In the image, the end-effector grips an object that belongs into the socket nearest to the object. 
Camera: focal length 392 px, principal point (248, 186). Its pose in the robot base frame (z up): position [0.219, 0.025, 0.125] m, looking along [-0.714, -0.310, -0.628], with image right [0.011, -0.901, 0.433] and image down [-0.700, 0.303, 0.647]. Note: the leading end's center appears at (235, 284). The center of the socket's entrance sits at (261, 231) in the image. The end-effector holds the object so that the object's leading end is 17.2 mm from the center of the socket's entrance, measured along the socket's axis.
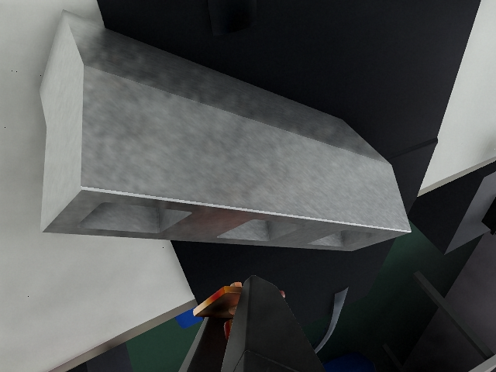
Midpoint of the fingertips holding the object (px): (242, 301)
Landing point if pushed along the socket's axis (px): (230, 235)
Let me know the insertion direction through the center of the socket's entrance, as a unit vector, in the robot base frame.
[0.38, -0.27, -0.89]
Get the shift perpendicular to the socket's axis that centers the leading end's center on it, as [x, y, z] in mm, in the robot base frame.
[1.0, -10.8, 3.7]
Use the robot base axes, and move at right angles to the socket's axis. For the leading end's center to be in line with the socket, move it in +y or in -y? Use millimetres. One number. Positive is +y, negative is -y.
-11
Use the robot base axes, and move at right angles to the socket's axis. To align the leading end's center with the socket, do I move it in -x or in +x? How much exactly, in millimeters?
+x, 1 mm
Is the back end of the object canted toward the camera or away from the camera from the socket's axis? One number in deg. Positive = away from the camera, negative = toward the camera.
-13.5
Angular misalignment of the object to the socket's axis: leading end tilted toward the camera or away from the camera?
Away
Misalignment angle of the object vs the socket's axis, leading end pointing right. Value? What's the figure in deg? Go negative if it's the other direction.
-4.2
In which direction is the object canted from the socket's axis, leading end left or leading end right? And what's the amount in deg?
Left, 4.2°
